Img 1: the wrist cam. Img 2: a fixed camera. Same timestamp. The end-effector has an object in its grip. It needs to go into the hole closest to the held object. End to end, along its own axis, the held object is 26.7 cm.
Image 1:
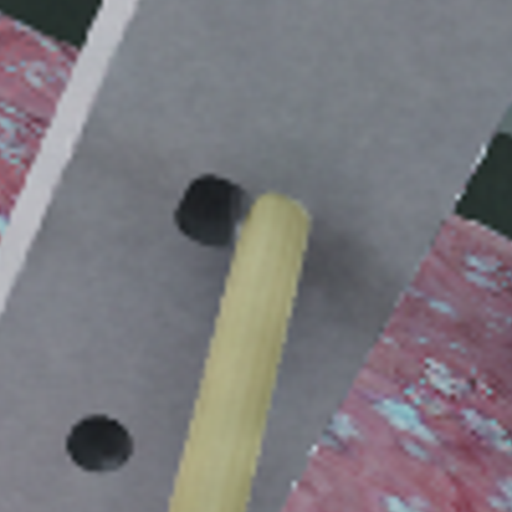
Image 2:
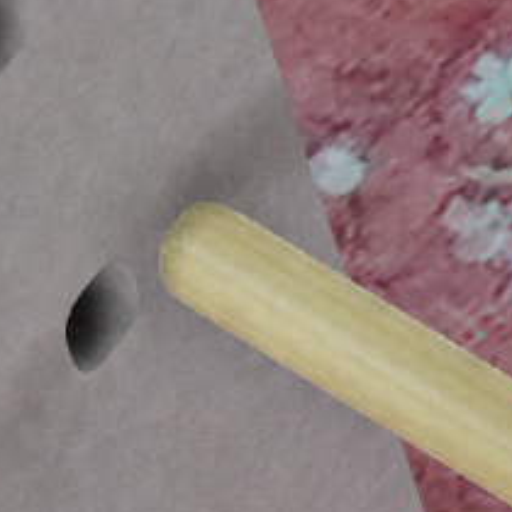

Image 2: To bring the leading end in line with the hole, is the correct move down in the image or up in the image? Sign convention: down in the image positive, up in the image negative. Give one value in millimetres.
7.3

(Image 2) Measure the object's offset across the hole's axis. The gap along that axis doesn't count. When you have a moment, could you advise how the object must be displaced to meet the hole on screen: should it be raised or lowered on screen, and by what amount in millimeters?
Lowered, 7.3 mm

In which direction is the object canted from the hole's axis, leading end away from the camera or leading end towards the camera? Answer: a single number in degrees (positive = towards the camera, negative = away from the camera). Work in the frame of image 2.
14

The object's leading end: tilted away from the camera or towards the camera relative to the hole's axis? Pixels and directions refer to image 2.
towards
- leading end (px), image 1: (279, 210)
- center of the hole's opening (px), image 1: (214, 212)
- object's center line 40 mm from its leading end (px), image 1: (217, 466)
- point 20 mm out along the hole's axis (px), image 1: (203, 292)
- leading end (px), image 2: (171, 233)
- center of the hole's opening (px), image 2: (102, 315)
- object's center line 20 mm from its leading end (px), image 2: (406, 377)
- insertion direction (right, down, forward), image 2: [-0.78, -0.31, 0.54]
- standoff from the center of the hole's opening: 3.2 mm
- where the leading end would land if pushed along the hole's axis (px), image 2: (136, 218)
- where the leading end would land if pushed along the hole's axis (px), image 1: (280, 198)
